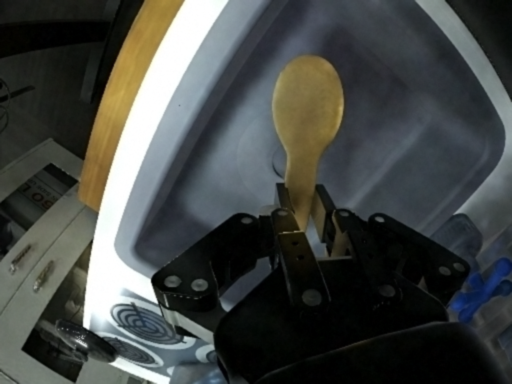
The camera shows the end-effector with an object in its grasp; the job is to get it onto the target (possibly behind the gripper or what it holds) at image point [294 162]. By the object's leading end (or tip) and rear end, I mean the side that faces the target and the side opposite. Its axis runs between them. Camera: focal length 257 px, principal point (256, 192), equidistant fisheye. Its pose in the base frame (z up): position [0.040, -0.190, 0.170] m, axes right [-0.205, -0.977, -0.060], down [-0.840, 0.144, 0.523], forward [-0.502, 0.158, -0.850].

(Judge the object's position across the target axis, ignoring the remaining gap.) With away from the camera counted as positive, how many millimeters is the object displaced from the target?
-7 mm
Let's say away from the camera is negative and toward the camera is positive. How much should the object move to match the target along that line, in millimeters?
-7 mm
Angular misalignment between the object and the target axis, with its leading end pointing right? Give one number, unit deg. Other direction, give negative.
-1.2
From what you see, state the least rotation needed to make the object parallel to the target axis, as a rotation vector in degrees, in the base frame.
[-1, -2, 0]
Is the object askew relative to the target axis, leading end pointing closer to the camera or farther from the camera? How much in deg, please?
1.9 deg farther
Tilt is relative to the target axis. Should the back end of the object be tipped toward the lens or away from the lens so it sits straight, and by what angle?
Away from the lens, 1.9°
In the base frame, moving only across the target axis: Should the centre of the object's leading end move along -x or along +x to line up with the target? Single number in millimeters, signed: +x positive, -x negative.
-7
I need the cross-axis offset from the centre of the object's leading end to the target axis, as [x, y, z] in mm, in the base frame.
[-7.0, -0.4, 0.0]
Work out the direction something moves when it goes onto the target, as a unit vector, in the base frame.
[0.00, 0.00, -1.00]
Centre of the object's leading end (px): (297, 183)
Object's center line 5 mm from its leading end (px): (298, 187)
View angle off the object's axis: 28.2 deg
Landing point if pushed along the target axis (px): (292, 154)
